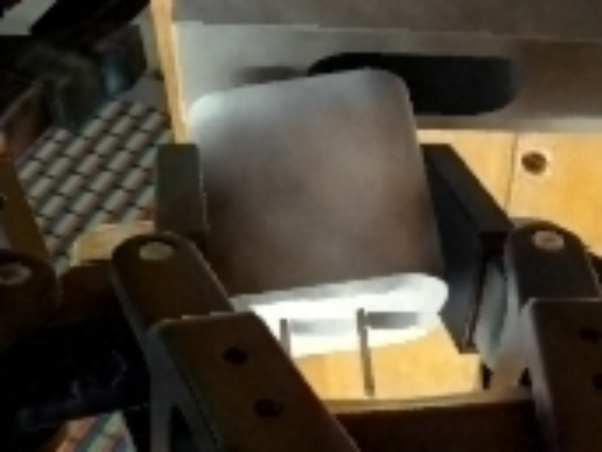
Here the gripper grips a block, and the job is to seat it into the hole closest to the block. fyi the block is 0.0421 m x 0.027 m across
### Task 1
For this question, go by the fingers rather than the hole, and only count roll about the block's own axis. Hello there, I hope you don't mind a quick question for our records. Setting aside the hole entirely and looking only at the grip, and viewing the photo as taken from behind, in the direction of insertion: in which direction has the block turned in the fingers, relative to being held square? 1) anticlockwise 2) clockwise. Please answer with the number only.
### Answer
1
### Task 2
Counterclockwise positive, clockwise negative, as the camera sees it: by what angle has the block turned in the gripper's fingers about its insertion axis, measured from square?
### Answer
14°
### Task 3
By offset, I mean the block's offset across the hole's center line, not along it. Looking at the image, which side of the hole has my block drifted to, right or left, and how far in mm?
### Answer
Left, 22.5 mm
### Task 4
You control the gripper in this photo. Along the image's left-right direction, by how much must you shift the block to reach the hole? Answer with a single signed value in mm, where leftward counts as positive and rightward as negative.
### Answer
-22.5 mm
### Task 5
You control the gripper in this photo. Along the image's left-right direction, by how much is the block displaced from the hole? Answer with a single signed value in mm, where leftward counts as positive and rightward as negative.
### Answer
+22.5 mm
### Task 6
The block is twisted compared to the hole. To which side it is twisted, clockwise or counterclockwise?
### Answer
Counterclockwise
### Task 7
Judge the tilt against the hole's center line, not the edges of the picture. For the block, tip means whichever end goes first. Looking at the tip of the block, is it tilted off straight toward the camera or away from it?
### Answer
Away
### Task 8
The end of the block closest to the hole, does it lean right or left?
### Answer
It leans left.
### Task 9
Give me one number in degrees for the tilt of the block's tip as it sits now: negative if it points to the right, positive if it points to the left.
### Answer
+7°
